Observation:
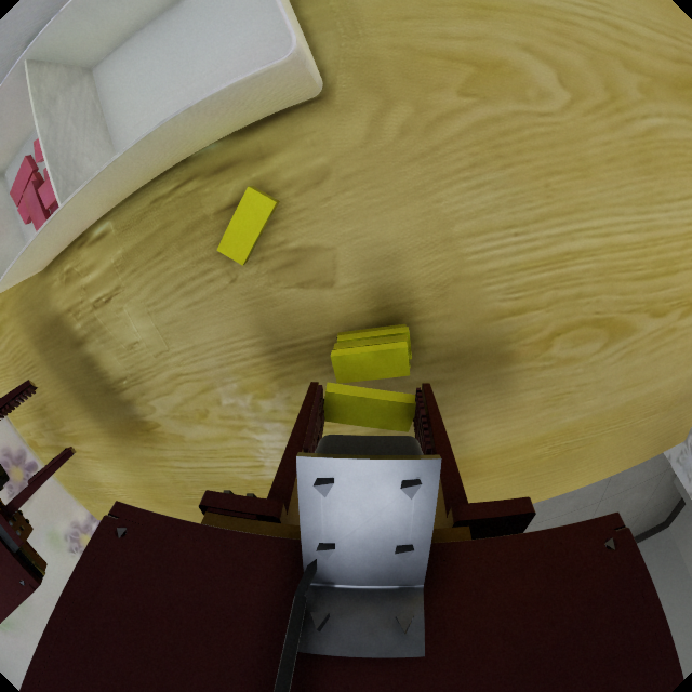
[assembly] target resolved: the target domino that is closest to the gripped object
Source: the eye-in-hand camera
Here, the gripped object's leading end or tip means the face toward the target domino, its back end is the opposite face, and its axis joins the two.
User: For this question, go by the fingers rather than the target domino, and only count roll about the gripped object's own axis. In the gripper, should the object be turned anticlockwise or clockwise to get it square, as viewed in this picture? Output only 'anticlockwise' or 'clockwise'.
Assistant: anticlockwise
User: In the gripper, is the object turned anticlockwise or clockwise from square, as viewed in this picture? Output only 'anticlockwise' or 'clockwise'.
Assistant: clockwise
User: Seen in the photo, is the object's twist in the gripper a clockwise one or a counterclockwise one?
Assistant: It's a clockwise twist.
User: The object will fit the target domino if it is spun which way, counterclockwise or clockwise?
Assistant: counterclockwise
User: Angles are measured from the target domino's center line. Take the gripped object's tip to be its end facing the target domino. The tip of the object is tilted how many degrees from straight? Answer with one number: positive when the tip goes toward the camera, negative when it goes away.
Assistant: +2°
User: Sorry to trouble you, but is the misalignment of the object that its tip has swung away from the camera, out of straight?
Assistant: No
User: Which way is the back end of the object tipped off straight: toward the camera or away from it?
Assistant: The back end is tipped away from the camera.
